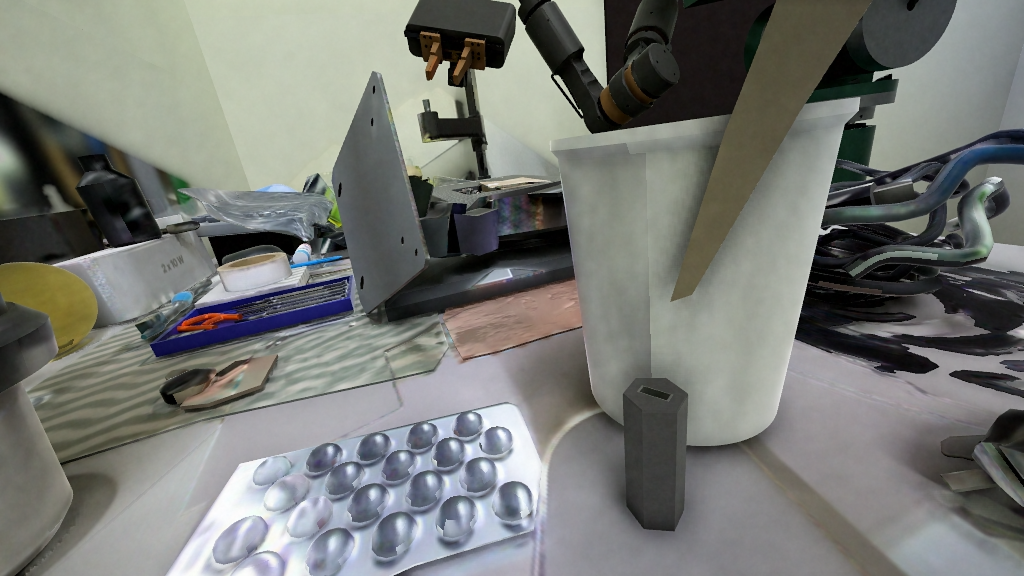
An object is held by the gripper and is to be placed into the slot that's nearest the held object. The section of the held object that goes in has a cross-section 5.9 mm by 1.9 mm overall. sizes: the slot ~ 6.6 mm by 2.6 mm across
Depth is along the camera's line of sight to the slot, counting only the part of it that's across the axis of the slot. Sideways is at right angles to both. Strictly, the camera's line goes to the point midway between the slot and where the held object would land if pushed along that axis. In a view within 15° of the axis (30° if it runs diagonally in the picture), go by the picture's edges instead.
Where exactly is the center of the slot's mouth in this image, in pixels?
(654, 393)

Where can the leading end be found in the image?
(673, 301)

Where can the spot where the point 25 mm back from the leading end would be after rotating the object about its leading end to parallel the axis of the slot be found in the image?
(675, 193)

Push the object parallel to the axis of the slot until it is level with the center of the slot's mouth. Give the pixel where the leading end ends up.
(671, 379)

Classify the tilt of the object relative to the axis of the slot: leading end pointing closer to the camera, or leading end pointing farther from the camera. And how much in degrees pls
9 deg farther

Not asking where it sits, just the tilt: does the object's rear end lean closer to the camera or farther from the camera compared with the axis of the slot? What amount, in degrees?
9 deg closer

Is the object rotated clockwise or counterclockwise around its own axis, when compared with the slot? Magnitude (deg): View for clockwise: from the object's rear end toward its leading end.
4 deg counterclockwise

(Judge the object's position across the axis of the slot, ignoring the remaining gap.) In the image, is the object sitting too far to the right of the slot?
Yes

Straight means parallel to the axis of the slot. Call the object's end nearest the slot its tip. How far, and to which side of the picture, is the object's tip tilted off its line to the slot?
21° to the left

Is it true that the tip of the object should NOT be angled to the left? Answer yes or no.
yes

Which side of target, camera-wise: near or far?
Far.

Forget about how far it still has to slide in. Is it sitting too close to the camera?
No
